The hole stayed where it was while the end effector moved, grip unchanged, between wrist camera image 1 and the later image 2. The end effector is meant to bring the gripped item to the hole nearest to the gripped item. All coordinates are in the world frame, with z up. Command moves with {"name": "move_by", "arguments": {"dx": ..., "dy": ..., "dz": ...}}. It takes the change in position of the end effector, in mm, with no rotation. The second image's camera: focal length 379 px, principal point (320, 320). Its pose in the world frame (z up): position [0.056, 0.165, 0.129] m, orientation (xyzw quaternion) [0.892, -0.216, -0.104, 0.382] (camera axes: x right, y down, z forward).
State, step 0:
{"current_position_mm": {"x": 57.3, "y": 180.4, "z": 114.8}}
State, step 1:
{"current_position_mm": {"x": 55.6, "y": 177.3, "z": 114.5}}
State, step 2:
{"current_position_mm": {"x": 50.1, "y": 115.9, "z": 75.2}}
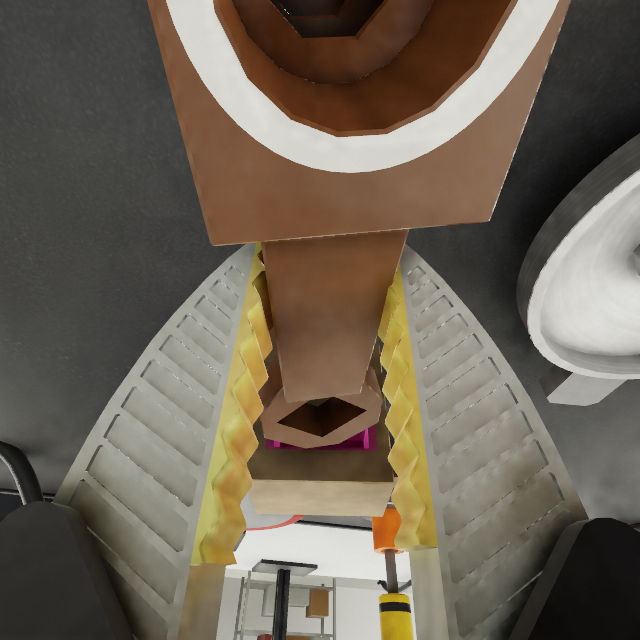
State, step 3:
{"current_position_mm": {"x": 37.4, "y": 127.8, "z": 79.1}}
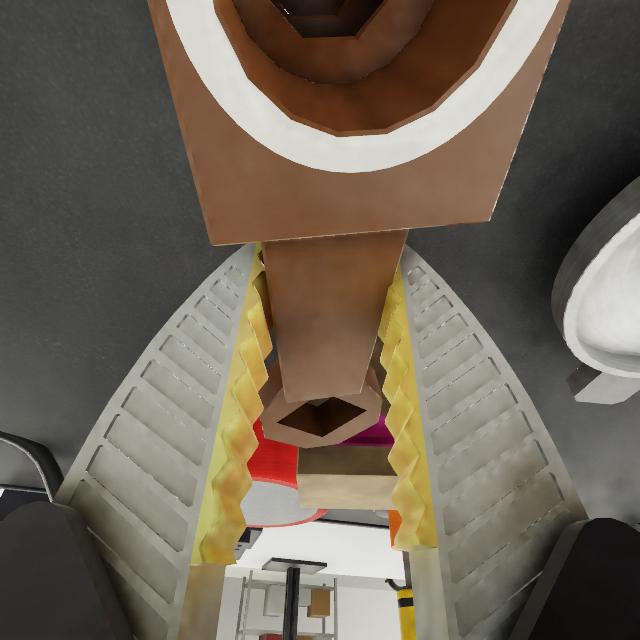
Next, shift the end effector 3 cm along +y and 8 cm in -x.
{"name": "move_by", "arguments": {"dx": -80.0, "dy": 30.0, "dz": 0.0}}
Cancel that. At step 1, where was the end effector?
{"x": 55.6, "y": 177.3, "z": 114.5}
